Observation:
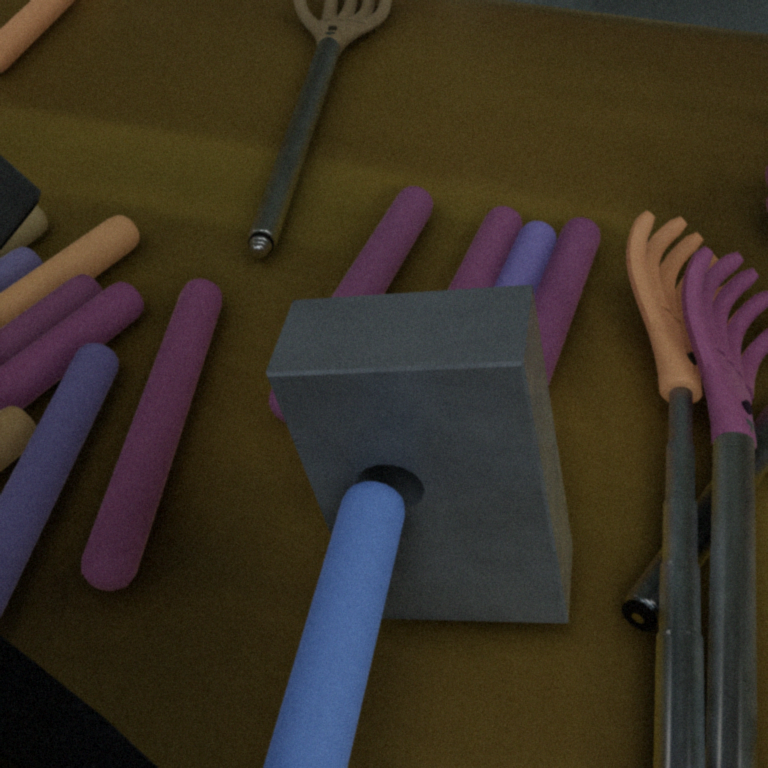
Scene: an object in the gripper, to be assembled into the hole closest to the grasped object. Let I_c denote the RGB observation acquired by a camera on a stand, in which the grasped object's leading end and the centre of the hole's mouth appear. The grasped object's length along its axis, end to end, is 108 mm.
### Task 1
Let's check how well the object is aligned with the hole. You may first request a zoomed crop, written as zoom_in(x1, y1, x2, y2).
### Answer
zoom_in(270, 400, 560, 690)
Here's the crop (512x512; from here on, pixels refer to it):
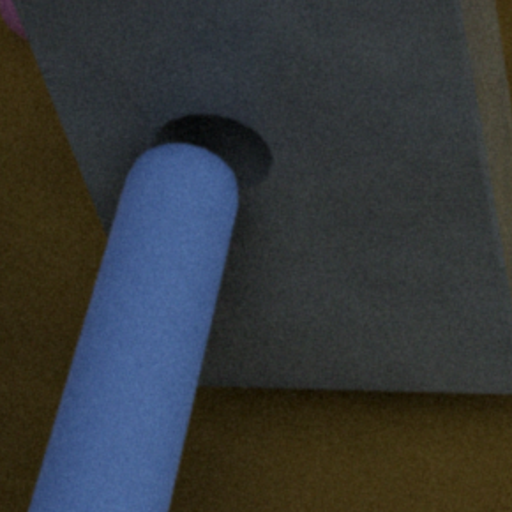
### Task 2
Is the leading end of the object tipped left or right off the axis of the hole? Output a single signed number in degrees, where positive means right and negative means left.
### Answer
1
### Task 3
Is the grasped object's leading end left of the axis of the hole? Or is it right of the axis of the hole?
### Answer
left
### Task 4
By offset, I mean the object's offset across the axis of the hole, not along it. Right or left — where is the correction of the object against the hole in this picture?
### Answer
Right
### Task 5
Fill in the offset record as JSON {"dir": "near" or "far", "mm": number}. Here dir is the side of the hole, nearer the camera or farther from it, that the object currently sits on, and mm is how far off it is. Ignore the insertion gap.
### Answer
{"dir": "far", "mm": 1}
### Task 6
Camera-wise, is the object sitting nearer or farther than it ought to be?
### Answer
farther
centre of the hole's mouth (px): (212,154)
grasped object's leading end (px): (186,173)
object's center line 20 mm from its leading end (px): (148,320)
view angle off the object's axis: 51°
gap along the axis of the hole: 3 mm
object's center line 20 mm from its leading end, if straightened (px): (151,321)
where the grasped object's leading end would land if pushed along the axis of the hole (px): (190,156)
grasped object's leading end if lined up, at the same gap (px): (208,171)
